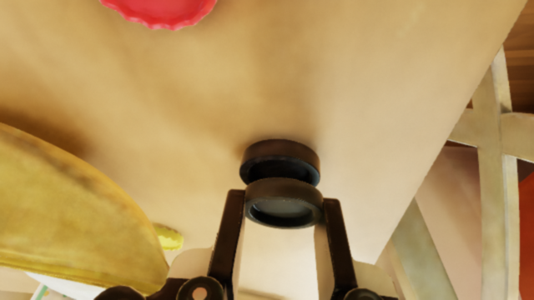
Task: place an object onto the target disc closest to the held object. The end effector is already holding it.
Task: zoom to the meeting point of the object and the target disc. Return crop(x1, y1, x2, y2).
crop(210, 90, 380, 260)
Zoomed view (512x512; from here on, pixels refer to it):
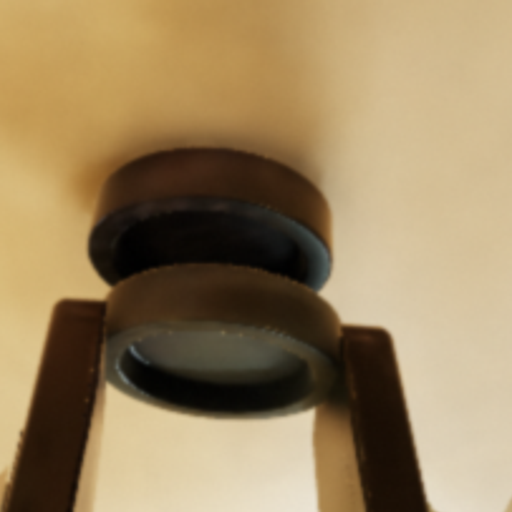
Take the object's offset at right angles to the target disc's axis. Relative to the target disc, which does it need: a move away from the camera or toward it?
toward
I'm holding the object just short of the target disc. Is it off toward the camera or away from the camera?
It's off away from the camera.
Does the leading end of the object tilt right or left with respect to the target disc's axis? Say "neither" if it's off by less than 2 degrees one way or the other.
neither
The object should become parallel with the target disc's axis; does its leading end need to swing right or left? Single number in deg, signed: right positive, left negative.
-1
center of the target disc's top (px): (208, 265)
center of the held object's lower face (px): (220, 322)
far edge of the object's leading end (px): (215, 370)
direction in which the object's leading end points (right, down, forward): [0.11, -0.82, 0.57]
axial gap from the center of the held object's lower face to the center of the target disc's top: 4.8 mm
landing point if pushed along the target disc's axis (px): (222, 290)
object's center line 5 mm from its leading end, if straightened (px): (217, 357)
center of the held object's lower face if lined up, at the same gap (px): (205, 297)
